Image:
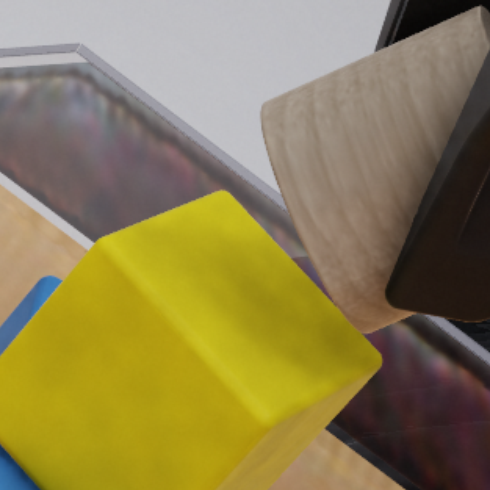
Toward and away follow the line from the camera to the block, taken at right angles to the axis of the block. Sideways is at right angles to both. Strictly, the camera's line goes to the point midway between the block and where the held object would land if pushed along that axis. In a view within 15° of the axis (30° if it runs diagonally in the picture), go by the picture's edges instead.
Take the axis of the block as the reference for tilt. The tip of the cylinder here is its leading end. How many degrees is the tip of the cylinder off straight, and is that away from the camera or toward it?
16°, toward the camera
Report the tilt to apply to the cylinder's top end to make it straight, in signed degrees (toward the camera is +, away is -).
+16°
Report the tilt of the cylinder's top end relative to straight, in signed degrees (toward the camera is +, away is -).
-16°
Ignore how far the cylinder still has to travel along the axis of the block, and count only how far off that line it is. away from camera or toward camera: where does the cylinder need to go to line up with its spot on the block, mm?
toward camera, 0.6 mm
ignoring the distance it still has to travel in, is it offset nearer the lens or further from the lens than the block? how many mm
further from the lens, 0.6 mm
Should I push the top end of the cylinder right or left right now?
Left
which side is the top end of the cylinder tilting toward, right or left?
right
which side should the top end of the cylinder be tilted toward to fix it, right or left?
left
